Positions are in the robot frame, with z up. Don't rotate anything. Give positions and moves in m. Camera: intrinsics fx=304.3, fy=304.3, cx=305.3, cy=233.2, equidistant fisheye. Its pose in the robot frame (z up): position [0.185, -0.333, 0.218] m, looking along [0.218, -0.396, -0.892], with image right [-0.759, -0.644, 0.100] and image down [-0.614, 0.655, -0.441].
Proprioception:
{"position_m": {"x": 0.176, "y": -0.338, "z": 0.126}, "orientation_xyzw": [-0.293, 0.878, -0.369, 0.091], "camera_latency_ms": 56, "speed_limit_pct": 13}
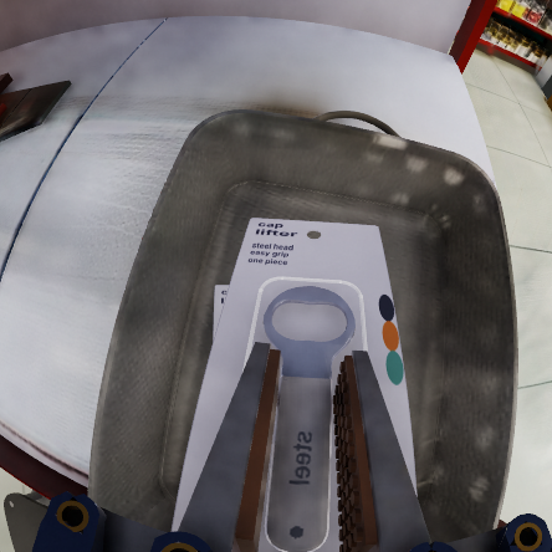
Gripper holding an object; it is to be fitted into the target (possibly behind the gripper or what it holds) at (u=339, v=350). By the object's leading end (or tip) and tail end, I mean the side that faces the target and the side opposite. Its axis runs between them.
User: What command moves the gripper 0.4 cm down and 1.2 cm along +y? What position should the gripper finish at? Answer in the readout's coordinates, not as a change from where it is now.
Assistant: {"x": 0.176, "y": -0.326, "z": 0.122}
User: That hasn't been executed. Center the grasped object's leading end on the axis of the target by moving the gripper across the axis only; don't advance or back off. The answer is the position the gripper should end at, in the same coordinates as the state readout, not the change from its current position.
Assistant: {"x": 0.165, "y": -0.356, "z": 0.126}
